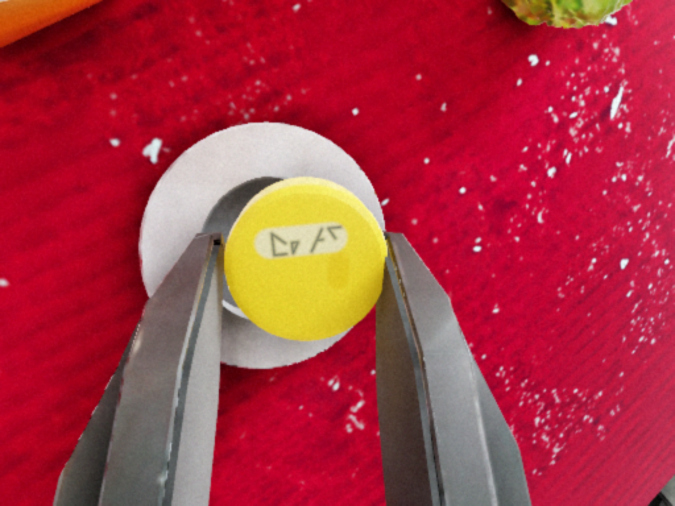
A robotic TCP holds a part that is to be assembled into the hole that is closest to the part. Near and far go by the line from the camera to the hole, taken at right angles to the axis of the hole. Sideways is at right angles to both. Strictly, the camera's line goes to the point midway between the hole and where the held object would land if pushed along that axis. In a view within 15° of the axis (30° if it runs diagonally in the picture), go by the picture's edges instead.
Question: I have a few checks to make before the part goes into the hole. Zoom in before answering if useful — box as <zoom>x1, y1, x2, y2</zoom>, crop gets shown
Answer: <zoom>100, 80, 440, 420</zoom>
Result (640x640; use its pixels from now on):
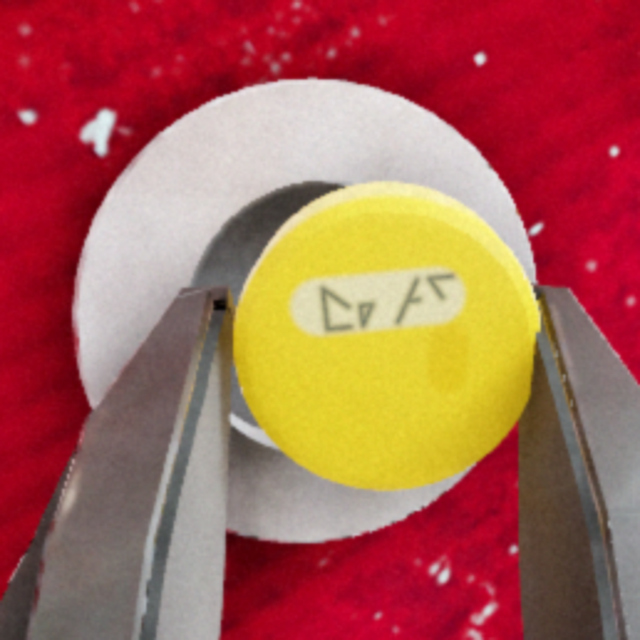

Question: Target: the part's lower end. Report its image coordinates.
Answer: x=387, y=322

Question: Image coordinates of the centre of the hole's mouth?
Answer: x=331, y=321

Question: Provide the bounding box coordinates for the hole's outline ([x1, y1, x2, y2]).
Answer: [184, 180, 459, 455]

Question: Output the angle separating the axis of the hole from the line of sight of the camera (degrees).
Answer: 15

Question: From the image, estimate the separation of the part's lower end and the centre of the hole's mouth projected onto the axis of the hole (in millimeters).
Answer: 4.7

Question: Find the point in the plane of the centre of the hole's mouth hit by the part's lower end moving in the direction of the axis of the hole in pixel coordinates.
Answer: x=376, y=316

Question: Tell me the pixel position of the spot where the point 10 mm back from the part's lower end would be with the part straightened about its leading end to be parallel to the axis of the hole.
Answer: x=416, y=336

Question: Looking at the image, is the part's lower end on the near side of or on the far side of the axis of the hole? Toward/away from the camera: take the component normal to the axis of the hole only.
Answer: far side

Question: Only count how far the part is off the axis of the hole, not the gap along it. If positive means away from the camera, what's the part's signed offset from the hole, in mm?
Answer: +4.5 mm

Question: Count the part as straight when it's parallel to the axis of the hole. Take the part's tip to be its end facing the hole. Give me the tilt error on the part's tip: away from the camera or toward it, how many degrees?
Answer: Away from the camera, 10°

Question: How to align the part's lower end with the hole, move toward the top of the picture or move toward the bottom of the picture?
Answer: down

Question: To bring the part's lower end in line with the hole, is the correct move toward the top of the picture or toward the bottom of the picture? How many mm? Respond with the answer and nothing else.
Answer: 3.1 mm down
